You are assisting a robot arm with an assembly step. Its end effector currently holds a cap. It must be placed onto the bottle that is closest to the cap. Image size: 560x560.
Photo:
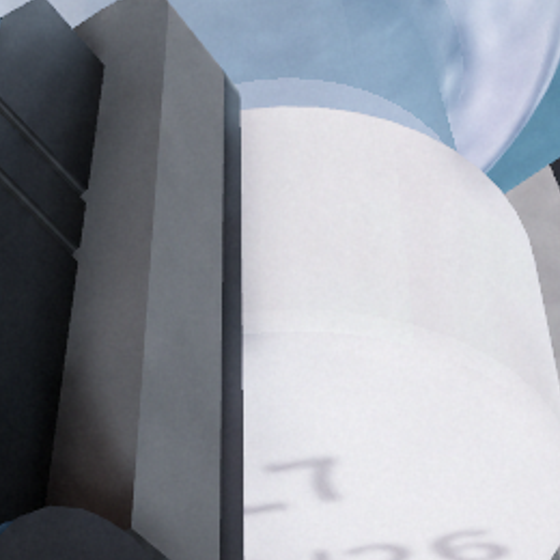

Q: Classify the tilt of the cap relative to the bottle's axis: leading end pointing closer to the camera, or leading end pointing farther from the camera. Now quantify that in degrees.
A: 1.3 degrees closer

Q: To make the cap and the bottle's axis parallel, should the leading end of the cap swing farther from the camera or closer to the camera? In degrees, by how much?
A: 1.3 degrees farther

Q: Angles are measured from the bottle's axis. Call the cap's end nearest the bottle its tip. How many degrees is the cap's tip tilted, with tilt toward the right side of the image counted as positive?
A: 3.2°

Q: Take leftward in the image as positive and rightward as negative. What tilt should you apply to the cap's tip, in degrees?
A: 3.2°

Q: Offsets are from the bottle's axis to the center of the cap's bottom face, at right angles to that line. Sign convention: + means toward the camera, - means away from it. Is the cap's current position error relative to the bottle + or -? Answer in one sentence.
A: The error is -.

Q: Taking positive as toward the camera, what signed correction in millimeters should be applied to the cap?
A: +1.8 mm

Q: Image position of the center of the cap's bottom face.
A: (279, 311)

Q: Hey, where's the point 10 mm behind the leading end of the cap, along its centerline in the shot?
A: (285, 430)

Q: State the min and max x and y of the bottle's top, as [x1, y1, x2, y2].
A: [77, 79, 473, 386]

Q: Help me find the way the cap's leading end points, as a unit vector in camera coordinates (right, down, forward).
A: [0.02, -0.71, 0.70]

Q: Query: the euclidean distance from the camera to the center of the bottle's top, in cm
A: 8.2 cm

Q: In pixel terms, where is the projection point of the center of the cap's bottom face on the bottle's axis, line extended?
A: (278, 290)

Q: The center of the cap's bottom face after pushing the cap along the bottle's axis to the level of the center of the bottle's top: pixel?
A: (274, 271)

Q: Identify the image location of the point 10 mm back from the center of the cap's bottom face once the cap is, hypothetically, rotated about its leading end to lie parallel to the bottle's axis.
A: (295, 426)
